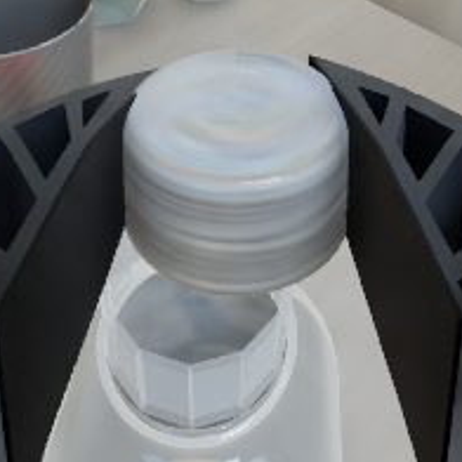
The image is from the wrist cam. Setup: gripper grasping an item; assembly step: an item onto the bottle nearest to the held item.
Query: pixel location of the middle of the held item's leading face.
(236, 198)

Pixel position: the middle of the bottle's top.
(196, 266)

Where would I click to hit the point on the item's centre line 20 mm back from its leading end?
(236, 105)

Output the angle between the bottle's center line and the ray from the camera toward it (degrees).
33.3°

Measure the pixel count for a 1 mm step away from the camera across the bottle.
5.3

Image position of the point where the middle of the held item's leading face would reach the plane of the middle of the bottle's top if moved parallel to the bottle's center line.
(235, 233)

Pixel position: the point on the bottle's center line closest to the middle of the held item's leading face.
(195, 230)

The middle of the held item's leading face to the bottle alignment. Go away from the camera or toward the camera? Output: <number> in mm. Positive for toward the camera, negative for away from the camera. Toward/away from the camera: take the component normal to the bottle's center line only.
6

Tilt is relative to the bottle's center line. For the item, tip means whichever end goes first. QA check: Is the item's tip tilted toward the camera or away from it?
The tip is tilted 8.7° toward the camera.

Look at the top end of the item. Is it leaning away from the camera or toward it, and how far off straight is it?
Away from the camera, 8.7 degrees

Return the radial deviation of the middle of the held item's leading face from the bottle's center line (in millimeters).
10 mm

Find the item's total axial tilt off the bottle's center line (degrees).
8.8°
